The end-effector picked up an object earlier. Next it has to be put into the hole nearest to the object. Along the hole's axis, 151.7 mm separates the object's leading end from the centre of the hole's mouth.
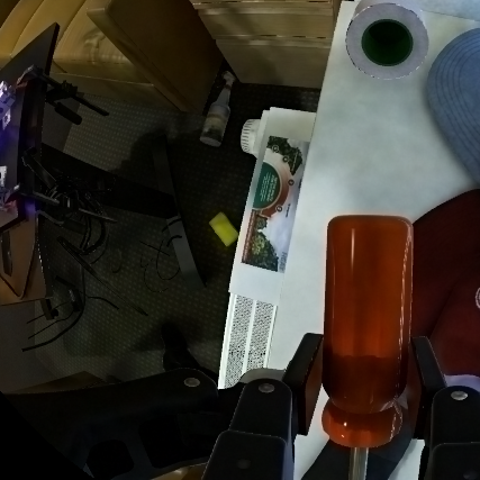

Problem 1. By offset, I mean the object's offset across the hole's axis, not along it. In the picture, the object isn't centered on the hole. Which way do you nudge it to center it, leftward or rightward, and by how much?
Rightward, 2.0 mm

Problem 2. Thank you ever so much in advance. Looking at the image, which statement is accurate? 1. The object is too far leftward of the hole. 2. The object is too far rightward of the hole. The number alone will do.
1

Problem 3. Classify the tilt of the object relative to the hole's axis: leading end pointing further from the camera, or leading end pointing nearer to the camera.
nearer

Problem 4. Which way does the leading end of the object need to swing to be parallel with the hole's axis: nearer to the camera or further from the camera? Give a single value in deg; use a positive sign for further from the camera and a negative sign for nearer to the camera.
+31

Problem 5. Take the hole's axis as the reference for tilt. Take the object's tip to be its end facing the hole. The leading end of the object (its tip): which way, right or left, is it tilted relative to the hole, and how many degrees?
Left, 5°

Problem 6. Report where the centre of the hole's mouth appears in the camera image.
x=387, y=43

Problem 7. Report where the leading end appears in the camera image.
x=370, y=216

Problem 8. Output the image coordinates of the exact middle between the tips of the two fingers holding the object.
x=366, y=356

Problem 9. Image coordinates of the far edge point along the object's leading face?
x=368, y=217

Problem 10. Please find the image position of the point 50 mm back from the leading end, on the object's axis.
x=365, y=351

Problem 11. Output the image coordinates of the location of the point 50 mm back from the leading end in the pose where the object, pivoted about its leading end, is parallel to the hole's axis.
x=351, y=362

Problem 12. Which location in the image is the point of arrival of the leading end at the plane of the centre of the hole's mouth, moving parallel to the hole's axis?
x=384, y=42

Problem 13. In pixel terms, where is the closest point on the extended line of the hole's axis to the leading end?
x=375, y=217

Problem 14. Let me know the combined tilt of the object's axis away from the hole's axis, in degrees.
32°
